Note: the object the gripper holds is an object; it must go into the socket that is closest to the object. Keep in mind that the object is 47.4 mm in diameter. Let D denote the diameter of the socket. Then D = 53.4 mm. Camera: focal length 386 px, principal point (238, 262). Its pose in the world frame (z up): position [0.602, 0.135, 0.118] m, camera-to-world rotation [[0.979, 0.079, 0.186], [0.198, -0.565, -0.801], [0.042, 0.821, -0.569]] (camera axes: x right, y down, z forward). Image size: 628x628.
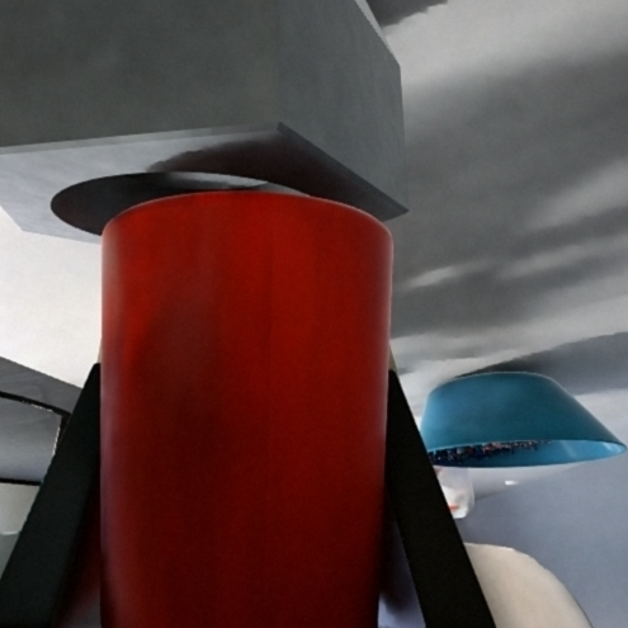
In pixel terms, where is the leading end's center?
(246, 243)

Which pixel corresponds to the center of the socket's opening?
(194, 223)

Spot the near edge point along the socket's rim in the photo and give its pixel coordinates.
(183, 172)

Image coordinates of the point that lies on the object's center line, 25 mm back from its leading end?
(243, 393)

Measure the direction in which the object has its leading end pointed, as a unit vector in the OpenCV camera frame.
[0.02, -0.97, 0.23]

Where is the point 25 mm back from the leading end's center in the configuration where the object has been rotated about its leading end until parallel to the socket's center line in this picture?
(245, 392)

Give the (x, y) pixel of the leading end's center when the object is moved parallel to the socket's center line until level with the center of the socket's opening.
(246, 207)

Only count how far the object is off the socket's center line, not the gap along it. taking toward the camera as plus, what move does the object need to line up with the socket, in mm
-11.4 mm

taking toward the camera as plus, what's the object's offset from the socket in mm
+11.4 mm

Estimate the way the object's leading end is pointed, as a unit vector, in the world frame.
[-0.01, 0.37, -0.93]

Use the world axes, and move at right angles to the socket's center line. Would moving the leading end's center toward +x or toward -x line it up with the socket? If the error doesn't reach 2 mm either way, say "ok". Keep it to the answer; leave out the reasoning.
-x

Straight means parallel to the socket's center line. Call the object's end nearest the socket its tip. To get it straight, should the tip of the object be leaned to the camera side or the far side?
Lean it 4° to the camera side.

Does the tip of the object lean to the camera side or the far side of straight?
It leans to the far side, by 4°.

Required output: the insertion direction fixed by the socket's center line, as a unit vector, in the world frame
[-0.04, 0.43, -0.90]
